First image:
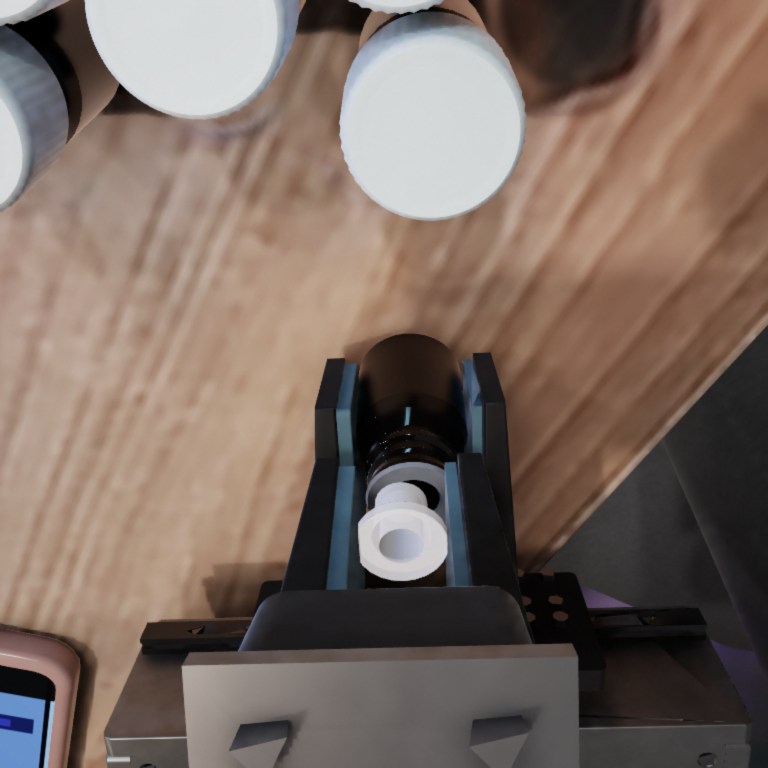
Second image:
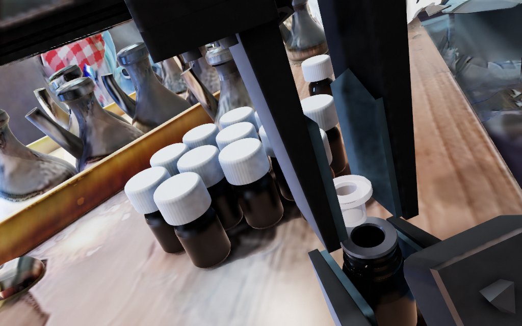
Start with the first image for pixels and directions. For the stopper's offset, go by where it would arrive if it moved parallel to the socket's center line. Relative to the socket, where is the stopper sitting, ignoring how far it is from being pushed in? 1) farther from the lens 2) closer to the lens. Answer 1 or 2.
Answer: 2
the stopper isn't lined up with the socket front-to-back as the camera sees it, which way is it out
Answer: forward, toward the camera
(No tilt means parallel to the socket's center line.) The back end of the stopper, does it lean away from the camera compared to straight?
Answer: No
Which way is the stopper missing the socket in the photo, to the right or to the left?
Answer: It's missing it to the left.
